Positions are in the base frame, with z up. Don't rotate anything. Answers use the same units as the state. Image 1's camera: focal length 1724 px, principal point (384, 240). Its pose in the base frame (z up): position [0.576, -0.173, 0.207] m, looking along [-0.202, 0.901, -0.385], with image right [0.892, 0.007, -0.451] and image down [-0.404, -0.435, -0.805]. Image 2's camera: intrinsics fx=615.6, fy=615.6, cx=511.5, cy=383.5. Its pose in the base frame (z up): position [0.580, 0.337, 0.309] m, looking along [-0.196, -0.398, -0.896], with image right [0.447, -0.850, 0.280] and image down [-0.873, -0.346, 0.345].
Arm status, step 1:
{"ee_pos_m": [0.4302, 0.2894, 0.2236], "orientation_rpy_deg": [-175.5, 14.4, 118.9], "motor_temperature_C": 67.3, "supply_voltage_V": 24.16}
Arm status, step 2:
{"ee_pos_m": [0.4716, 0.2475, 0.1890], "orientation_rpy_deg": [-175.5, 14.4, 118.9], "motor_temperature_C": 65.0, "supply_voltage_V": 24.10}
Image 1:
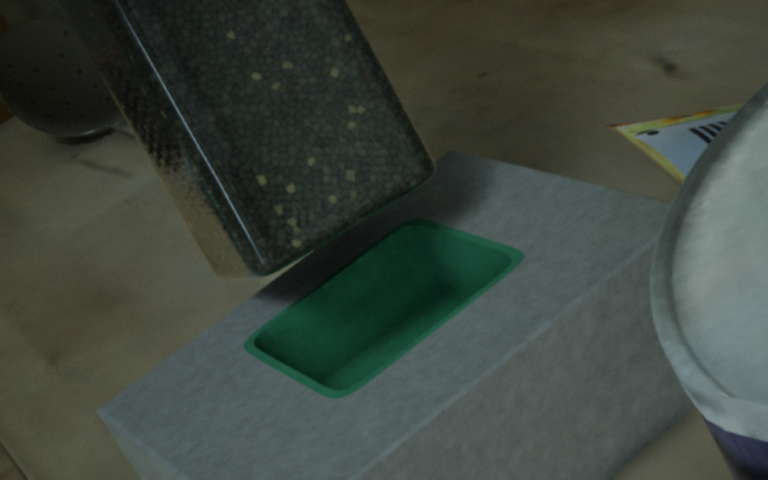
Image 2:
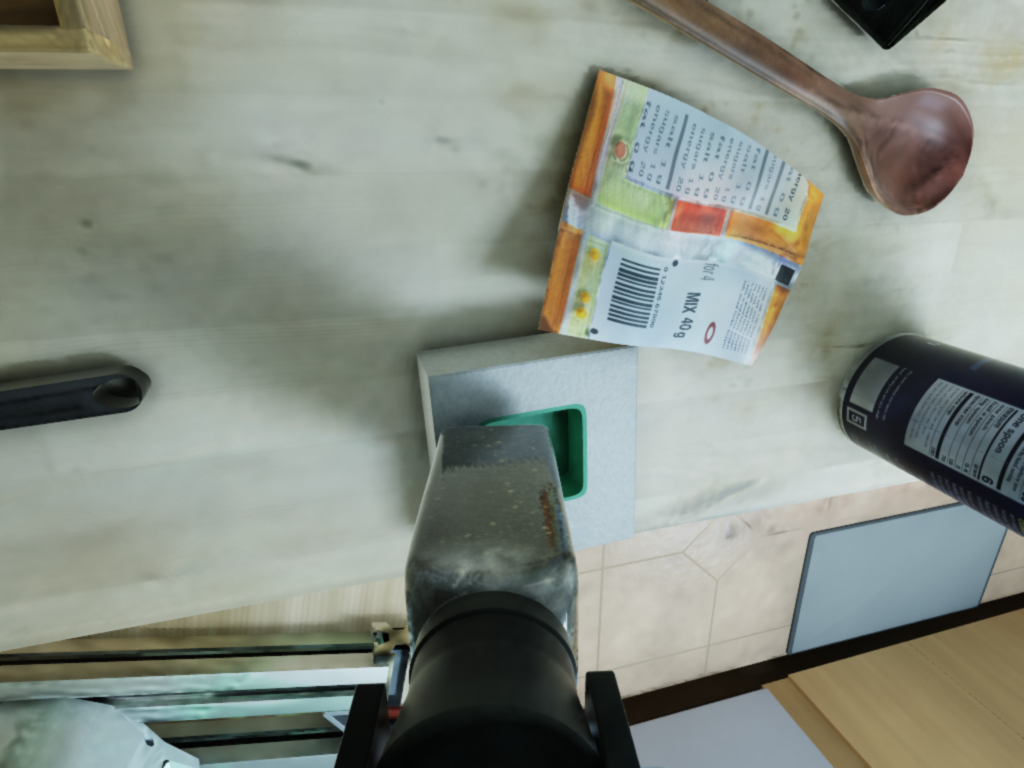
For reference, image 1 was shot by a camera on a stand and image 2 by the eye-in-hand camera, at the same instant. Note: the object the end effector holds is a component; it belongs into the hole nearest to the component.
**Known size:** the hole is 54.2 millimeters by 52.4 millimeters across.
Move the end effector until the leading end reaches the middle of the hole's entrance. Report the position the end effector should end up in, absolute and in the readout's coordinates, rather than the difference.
[0.4795, 0.2251, 0.1762]
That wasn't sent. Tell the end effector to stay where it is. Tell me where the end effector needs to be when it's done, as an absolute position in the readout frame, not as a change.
[0.4716, 0.2475, 0.1890]
